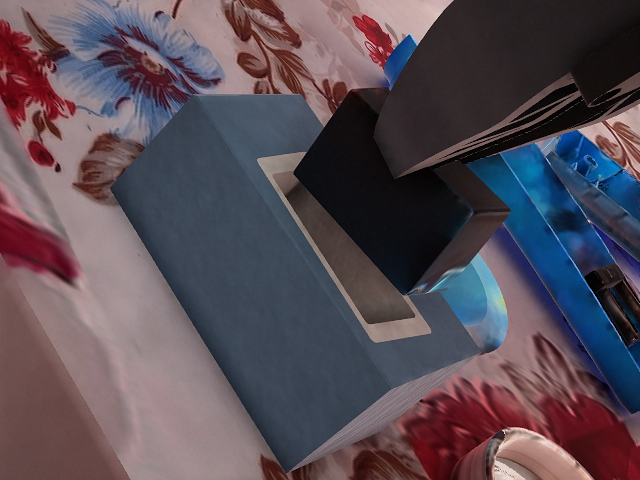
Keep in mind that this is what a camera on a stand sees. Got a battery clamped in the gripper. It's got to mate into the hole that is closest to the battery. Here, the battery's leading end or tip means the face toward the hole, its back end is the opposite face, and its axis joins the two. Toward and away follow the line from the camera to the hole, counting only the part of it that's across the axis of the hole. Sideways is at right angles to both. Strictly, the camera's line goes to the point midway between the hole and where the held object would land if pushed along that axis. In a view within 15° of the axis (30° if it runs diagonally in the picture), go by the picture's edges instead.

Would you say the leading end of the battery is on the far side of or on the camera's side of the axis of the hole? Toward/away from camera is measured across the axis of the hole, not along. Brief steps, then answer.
Leading end at (365, 231), hole at (341, 245)
Gap along the axis ≈ 7.6 mm
Pushed straight in, it lands at (344, 251)
Its miss has a component of 1.8 px towards the camera
Scale that way ≈ 2.07 px/mm
Offset = 1.8 / 2.07 = 0.9 mm
So: Camera's side
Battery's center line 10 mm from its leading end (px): (389, 200)
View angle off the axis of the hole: 61°
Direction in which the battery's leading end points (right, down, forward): [-0.53, 0.72, 0.45]
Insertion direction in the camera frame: [-0.63, 0.59, 0.50]
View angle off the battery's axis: 65°
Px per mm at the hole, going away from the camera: 2.1
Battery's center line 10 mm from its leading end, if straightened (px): (394, 205)
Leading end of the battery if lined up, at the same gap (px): (362, 225)
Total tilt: 10°
